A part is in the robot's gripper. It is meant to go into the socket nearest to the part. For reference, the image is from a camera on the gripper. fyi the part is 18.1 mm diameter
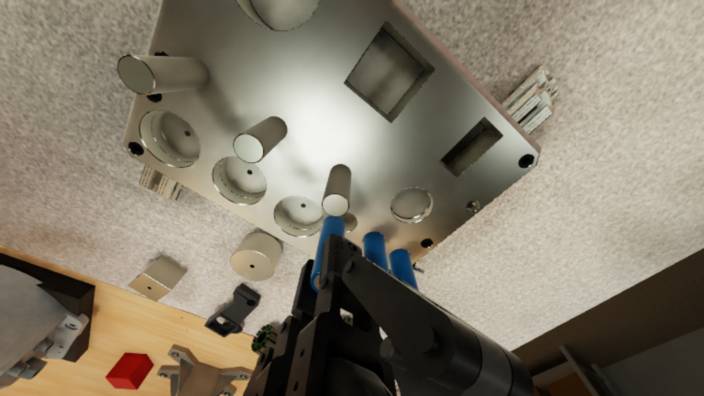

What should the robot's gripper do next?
Swing the part's rear end 6.1° to the far side, pivoting on its leading end. Move the part 9.1 mm right and 1.2 mm to the near side. Then slide it straight in.
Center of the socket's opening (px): (345, 222)
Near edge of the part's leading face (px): (335, 214)
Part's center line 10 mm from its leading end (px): (333, 231)
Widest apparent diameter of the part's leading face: 23 px
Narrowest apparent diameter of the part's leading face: 20 px
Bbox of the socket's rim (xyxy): [334, 213, 357, 231]
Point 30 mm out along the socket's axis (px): (343, 247)
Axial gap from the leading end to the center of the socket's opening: 3.1 mm
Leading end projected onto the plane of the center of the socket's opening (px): (334, 222)
